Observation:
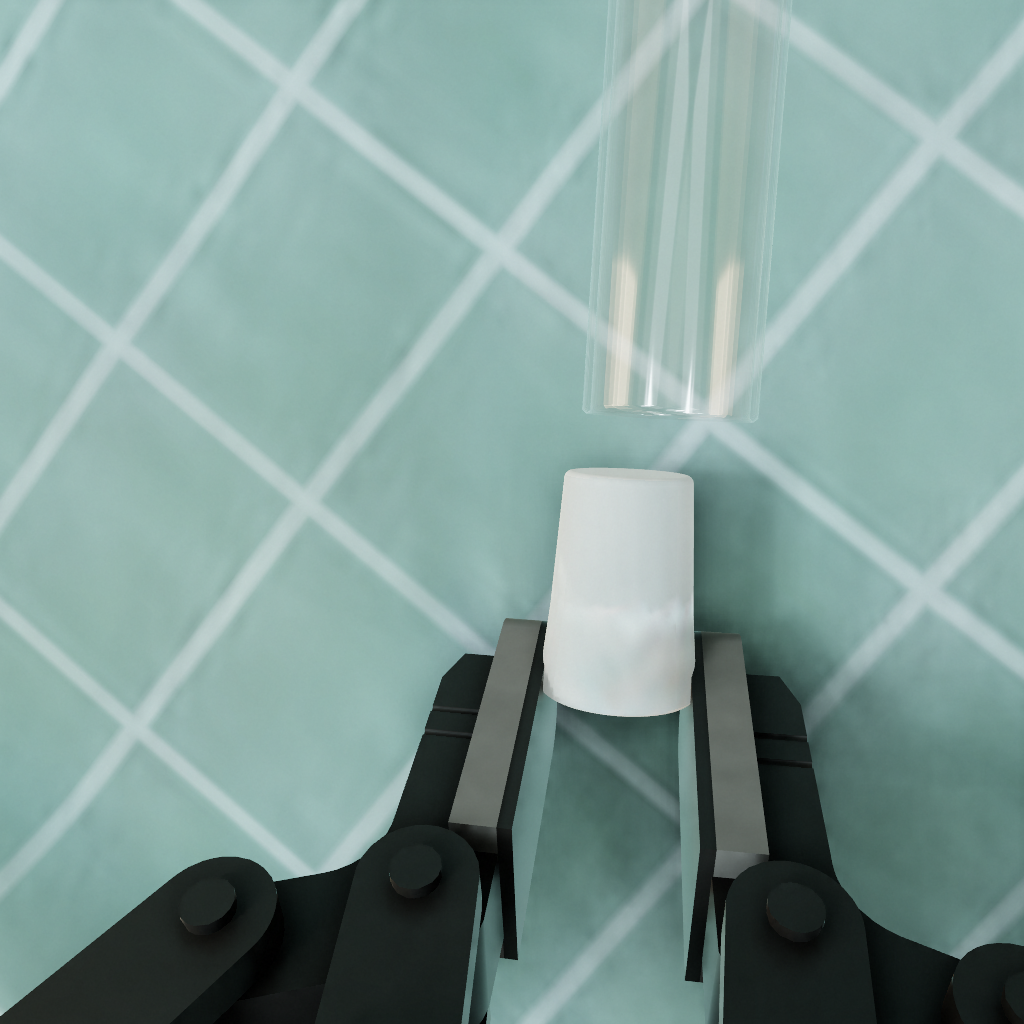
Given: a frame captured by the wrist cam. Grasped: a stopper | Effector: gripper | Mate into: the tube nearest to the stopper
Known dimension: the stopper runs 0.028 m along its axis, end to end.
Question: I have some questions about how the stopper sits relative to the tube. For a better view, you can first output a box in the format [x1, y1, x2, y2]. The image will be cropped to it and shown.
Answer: [450, 350, 860, 760]
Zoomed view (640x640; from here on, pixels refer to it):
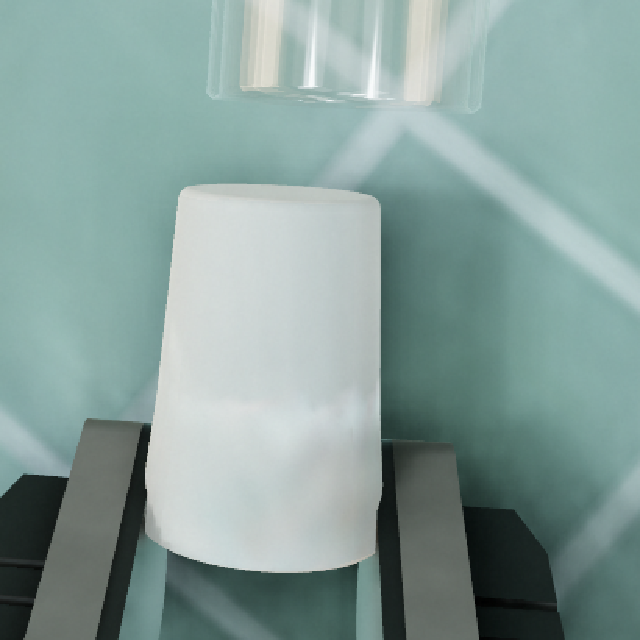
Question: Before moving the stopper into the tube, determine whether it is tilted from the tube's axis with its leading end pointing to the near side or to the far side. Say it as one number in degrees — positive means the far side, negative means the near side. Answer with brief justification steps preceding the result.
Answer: If it were straight, the stopper would be seen about 92° from end-on
It's seen about 94° from end-on
Its tail end leans 94 - 92 = 2° to the far side, so its leading end points to the near side
Answer: -2
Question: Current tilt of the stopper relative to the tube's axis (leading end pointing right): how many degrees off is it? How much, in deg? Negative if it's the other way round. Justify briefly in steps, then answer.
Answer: Leading end at [279, 191]
20 mm back along its center line: [265, 437]
If it were straight, that would be at [262, 438]
The difference has a component of 2.8 px right
At about 12.46 px/mm, that's 2.8 / 12.46 = 0.2 mm
Its tail end leans asin(0.2 / 20) = 1° that way, so its leading end points left
Answer: -1
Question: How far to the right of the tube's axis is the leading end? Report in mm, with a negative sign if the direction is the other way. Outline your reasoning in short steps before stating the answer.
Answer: Leading end at [279, 191], tube at [341, 103]
Gap along the axis ≈ 7.0 mm
Pushed straight in, it lands at [285, 103]
Its miss has a component of 55.7 px left
Scale that way ≈ 13.27 px/mm
Offset = 55.7 / 13.27 = 4.2 mm
Answer: -4.2
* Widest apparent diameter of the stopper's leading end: 203 px
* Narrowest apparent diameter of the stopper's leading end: 15 px
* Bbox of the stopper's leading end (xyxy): [178, 182, 381, 201]
